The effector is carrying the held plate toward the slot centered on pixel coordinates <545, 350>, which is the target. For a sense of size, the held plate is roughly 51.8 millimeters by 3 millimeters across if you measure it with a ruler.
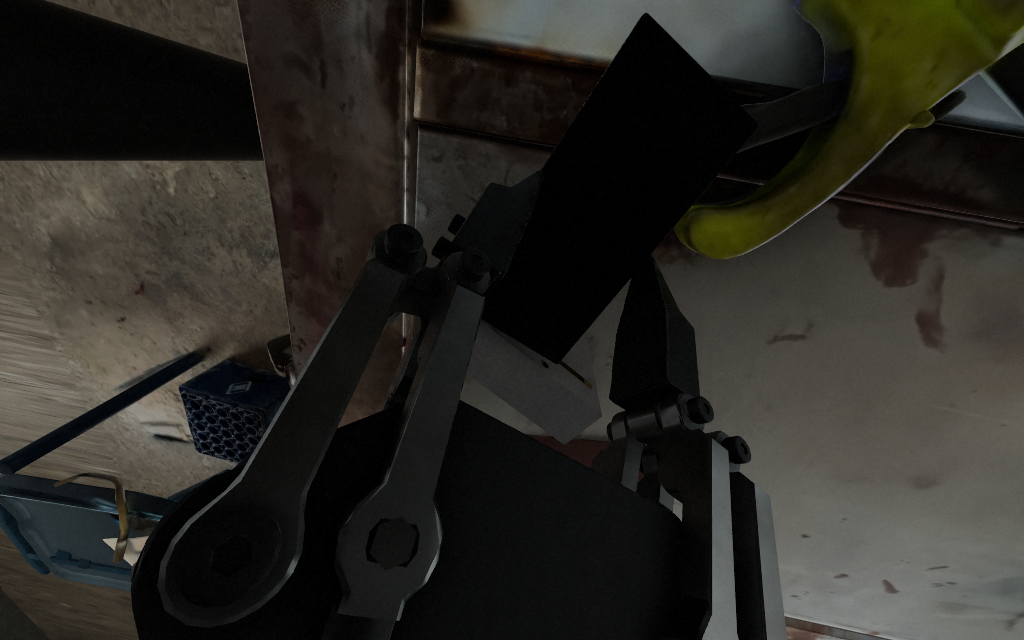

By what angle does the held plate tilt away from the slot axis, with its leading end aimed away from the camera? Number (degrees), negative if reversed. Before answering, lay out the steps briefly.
If it were straight, the held plate would be seen about 64° from end-on
It's seen about 68° from end-on
Its tail end leans 68 - 64 = 4° further from the camera, so its leading end points nearer to the camera
Answer: -4
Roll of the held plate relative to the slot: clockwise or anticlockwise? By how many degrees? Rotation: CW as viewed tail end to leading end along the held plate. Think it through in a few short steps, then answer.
Across its leading end, its midline runs from (454, 302) to (557, 363)
Matched to the slot, that would run from (455, 300) to (557, 366)
So it's rolled about 5° anticlockwise
Answer: 5° anticlockwise
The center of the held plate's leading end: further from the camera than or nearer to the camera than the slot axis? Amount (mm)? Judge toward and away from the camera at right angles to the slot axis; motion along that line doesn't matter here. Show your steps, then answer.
Leading end at (508, 334), slot at (545, 350)
Gap along the axis ≈ 5.3 mm
Pushed straight in, it lands at (500, 342)
Its miss has a component of 26.4 px nearer to the camera
Scale that way ≈ 0.91 px/mm
Offset = 26.4 / 0.91 = 29.0 mm
Answer: 29.0 mm nearer
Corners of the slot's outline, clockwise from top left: (505, 315), (583, 378), (584, 383), (503, 319)
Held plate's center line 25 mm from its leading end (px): (543, 287)
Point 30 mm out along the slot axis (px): (588, 309)
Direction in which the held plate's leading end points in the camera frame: [-0.56, 0.76, 0.33]
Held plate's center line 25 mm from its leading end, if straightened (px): (547, 293)
